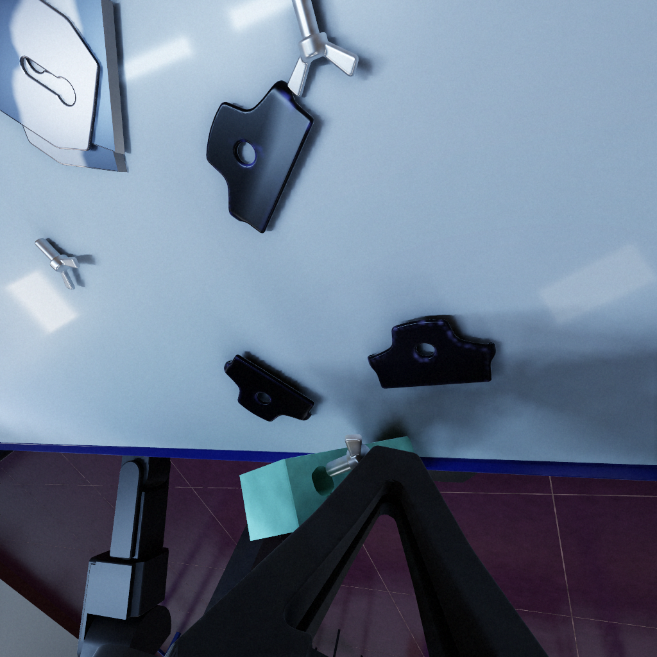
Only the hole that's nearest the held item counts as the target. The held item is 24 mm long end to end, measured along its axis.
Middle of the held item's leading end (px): [330, 470]
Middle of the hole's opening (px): [323, 480]
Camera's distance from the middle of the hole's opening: 14.0 cm
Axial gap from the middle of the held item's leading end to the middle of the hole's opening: 4.7 mm
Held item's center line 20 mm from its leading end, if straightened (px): [377, 455]
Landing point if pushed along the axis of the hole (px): [320, 473]
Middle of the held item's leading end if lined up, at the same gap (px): [333, 477]
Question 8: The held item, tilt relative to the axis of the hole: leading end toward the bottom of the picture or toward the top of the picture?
Down
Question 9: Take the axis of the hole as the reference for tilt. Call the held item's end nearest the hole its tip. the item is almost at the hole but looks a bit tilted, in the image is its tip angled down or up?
its tip is angled down.
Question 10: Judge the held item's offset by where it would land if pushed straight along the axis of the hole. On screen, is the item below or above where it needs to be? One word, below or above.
above
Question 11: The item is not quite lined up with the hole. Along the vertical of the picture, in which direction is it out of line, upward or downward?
Upward
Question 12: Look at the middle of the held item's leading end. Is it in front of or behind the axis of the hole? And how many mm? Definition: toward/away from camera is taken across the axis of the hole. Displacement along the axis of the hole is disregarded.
In front, 0.4 mm
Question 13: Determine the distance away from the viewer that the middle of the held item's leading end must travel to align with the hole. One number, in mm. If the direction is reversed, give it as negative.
0.4
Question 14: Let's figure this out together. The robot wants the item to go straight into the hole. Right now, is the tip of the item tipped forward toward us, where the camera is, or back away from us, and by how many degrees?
Back away from us, 3.8 degrees.
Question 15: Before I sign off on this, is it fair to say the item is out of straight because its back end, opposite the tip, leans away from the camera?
No
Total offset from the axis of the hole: 2.6 mm
